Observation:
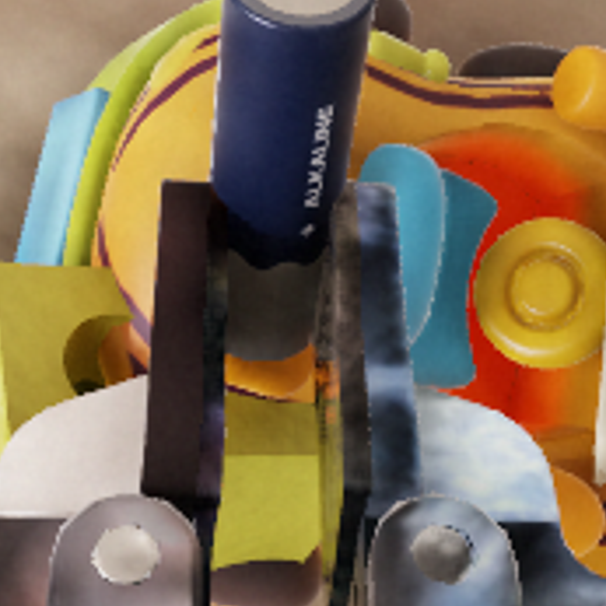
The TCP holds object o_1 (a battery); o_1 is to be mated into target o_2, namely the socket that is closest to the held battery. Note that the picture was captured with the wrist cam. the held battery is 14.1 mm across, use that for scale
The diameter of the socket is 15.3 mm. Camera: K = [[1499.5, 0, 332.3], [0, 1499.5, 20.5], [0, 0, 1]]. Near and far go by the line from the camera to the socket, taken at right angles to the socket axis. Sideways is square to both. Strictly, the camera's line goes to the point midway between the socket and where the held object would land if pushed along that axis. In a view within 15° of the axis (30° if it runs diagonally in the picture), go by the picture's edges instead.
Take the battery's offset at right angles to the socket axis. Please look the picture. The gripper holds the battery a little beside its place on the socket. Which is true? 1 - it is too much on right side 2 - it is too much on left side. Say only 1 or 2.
1
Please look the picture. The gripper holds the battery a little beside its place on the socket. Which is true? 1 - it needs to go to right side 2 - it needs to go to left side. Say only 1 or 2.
2
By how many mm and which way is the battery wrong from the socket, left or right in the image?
10.9 mm right
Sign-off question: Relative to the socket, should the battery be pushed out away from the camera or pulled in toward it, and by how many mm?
Out away from the camera, 2.6 mm
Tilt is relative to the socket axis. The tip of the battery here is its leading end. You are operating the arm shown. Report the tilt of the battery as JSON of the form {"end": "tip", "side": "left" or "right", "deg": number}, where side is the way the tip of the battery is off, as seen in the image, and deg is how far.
{"end": "tip", "side": "right", "deg": 16}
